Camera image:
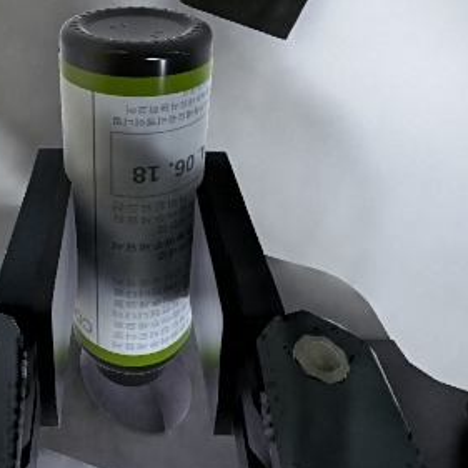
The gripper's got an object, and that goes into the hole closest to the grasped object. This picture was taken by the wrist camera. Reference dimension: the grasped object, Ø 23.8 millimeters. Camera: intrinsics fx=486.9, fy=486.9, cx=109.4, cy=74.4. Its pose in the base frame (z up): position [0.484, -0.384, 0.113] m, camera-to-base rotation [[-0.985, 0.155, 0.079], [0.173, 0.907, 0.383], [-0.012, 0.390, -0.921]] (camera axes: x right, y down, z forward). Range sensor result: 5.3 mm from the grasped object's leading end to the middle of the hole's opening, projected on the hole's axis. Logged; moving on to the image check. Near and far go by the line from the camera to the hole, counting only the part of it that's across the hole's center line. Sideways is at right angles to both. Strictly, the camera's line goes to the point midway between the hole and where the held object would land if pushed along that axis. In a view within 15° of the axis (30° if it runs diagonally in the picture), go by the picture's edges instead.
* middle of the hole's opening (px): [136, 370]
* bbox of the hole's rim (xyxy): [80, 318, 191, 433]
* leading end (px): [130, 349]
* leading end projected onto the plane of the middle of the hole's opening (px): [122, 366]
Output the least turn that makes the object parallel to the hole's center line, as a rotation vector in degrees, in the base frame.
[-1, 0, -19]
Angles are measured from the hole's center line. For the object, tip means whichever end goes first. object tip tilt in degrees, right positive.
17.5
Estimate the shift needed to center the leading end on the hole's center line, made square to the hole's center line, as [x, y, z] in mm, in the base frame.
[-2.8, 1.5, 0.2]
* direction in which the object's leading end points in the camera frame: [0.00, 0.93, 0.38]
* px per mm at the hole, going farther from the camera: 4.0
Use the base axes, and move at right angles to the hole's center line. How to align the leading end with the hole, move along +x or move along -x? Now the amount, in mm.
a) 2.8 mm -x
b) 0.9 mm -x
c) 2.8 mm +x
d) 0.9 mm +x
a
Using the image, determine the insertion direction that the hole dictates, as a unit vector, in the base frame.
[0.48, 0.88, 0.00]
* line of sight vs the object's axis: 38.6 degrees
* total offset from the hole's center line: 3.2 mm
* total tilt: 19.0 degrees
